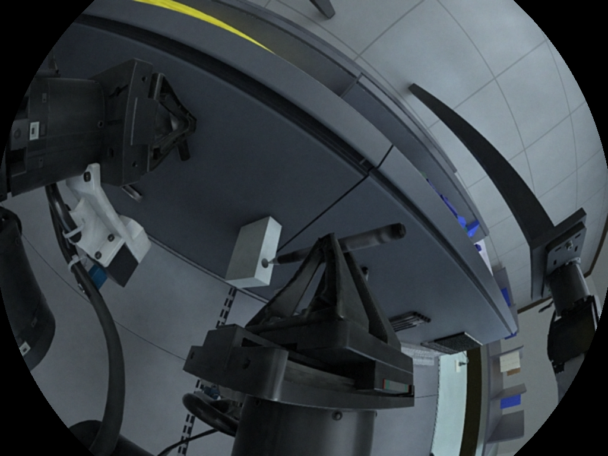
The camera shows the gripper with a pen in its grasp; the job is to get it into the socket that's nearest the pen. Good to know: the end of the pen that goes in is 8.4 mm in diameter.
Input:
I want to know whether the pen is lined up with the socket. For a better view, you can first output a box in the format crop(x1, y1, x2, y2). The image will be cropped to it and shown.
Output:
crop(230, 220, 330, 320)
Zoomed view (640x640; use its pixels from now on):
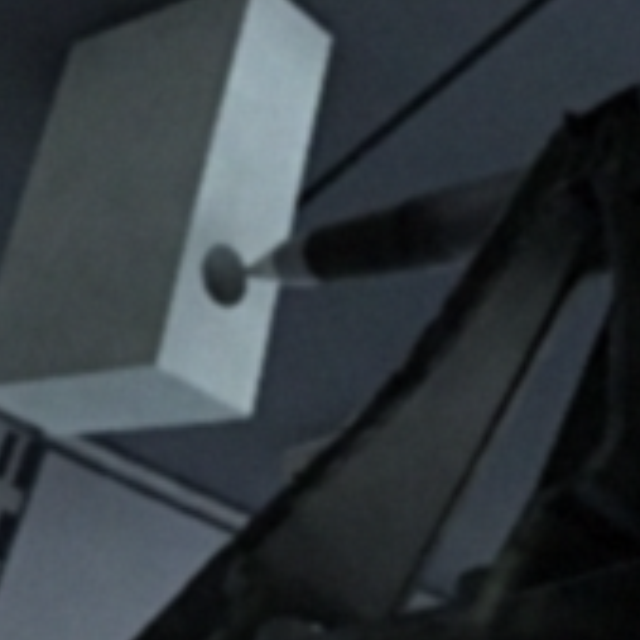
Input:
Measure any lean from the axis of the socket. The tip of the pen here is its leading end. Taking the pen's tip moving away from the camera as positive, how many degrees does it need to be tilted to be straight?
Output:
-15°
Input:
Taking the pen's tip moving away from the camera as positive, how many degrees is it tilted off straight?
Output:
15°
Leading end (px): [239, 274]
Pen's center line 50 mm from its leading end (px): [446, 227]
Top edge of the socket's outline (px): [218, 243]
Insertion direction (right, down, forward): [-0.82, 0.24, 0.52]
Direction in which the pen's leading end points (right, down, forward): [-0.65, 0.24, 0.72]
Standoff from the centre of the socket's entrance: 3 mm
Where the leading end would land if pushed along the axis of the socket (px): [227, 276]
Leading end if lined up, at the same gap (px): [237, 273]
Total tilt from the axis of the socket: 15 deg
